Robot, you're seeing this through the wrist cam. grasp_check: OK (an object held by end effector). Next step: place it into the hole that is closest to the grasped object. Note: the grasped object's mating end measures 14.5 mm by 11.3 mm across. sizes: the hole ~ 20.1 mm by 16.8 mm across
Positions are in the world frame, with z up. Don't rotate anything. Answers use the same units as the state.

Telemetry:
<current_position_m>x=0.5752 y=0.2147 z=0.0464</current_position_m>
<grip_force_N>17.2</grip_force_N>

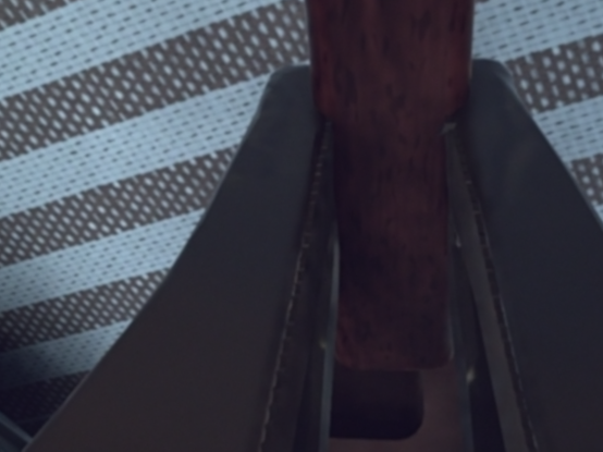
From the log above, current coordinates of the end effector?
x=0.5752 y=0.2147 z=0.0464
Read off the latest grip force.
17.2 N
